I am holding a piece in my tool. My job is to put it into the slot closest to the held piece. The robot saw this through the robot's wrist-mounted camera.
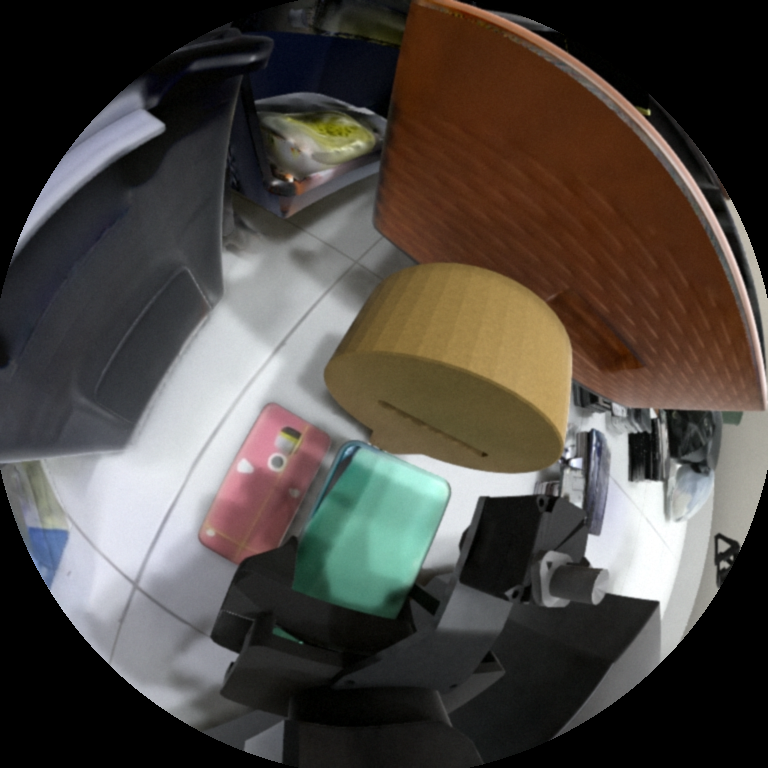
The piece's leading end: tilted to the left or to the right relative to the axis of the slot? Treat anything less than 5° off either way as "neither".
neither

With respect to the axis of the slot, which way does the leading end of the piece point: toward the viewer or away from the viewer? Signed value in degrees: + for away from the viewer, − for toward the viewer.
-1

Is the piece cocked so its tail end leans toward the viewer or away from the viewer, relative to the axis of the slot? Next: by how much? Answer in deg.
Away, 1°

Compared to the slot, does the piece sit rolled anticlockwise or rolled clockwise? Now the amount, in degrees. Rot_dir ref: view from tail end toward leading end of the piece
Anticlockwise, 1°

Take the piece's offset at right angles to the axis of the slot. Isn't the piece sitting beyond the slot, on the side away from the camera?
Yes

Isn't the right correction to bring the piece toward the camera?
Yes

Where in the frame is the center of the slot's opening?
[436, 431]

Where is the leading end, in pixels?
[403, 460]

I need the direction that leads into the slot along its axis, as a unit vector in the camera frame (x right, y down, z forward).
[0.40, -0.83, 0.39]

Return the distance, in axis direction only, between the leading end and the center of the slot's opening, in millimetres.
23 mm

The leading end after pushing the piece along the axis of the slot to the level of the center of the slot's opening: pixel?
[416, 428]

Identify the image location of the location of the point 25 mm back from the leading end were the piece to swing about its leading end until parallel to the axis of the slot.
[387, 496]
